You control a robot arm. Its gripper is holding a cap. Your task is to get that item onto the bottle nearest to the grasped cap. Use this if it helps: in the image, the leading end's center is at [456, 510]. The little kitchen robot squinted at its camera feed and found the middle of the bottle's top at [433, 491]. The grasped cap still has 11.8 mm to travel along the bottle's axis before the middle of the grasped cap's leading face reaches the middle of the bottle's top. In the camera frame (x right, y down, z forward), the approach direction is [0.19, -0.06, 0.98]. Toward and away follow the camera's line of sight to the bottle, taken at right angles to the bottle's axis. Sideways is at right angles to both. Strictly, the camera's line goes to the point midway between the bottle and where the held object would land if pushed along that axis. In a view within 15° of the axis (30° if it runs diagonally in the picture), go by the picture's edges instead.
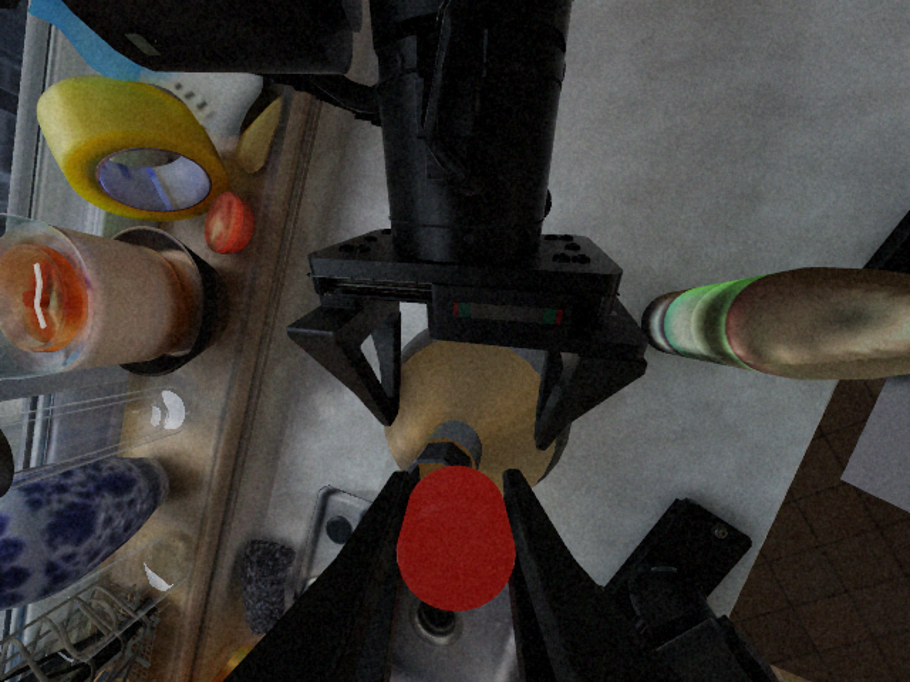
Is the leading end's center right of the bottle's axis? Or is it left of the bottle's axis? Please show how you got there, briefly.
Leading end at [456, 510], bottle at [433, 491]
Gap along the axis ≈ 11.8 mm
Pushed straight on, it lands at [462, 490]
Its miss has a component of 26.0 px right
Scale that way ≈ 2.74 px/mm
Offset = 26.0 / 2.74 = 9.5 mm
=> Right
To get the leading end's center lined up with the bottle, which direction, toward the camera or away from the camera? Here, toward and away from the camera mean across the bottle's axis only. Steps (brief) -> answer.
Leading end at [456, 510], bottle at [433, 491]
Gap along the axis ≈ 11.8 mm
Pushed straight on, it lands at [462, 490]
Its miss has a component of 13.4 px toward the camera
Scale that way ≈ 2.51 px/mm
Offset = 13.4 / 2.51 = 5.3 mm
=> Away
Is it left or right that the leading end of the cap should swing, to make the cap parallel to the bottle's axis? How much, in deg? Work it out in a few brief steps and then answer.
Leading end at [456, 510]
20 mm back along its center line: [455, 558]
If it were straight, that would be at [442, 557]
The difference has a component of 13.4 px right
At about 3.93 px/mm, that's 13.4 / 3.93 = 3.4 mm
Its tail end leans asin(3.4 / 20) = 10° that way, so its leading end points left
=> Right, 10°
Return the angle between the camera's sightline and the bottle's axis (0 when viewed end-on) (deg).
34°
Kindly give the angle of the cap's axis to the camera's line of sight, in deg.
33°
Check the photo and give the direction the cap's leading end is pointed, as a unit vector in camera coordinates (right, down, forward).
[0.01, -0.06, 1.00]
